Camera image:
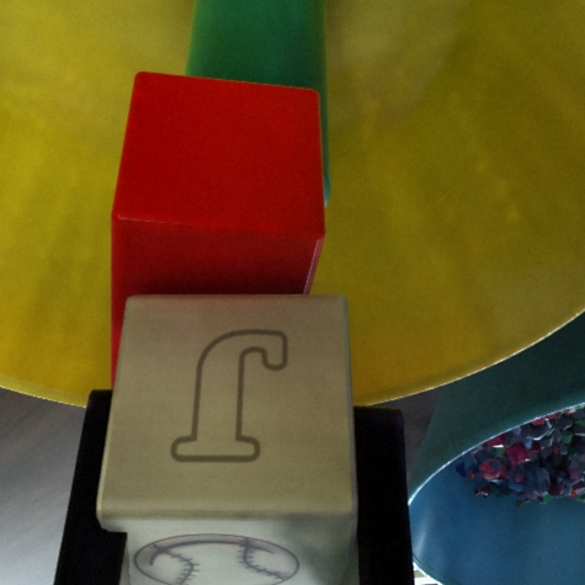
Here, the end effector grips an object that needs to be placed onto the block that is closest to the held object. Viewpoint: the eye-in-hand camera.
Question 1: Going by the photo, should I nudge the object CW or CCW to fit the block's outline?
Nudge it 9° CW.
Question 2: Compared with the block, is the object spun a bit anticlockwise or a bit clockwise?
anticlockwise
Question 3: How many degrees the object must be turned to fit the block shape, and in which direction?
9° clockwise
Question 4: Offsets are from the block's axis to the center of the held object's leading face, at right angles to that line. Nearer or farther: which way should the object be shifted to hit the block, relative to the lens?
Farther
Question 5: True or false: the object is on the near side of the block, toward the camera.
True
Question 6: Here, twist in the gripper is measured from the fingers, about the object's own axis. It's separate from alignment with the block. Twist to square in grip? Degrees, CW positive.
+7°
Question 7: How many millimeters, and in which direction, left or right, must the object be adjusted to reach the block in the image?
6 mm, left
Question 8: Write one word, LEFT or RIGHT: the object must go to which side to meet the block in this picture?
LEFT
